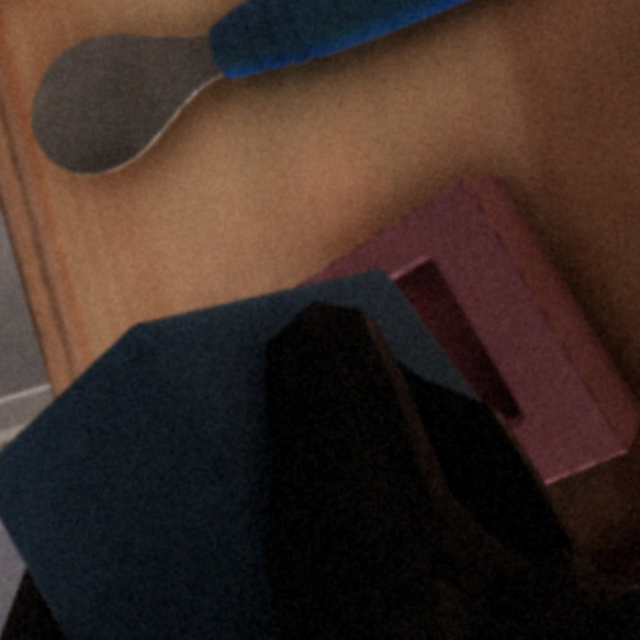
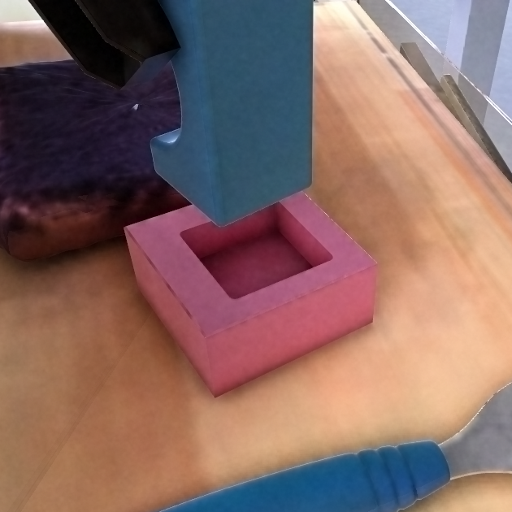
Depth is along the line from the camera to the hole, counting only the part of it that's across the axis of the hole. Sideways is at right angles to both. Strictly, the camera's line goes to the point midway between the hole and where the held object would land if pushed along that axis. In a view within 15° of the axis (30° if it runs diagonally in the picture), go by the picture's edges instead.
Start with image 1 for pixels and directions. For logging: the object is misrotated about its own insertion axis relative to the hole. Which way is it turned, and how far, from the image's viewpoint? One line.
counterclockwise 7 degrees
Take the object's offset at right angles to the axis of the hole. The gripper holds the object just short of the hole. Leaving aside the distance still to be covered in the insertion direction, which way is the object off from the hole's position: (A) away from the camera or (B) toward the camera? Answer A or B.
B
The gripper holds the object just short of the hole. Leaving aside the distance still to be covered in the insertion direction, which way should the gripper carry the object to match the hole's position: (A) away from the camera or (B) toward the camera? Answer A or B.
A
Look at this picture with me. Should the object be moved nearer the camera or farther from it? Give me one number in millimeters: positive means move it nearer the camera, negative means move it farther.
-4.7 mm
